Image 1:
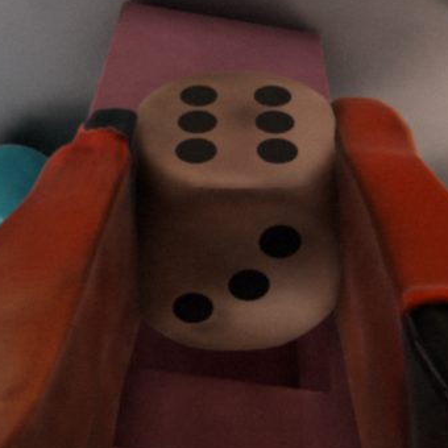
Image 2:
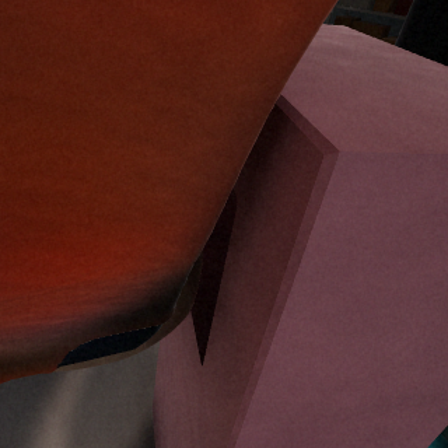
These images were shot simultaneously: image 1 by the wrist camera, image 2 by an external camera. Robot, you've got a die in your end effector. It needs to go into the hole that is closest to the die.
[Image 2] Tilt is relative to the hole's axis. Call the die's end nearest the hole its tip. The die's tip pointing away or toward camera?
away
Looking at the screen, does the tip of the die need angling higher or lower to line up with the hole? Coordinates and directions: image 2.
Lower
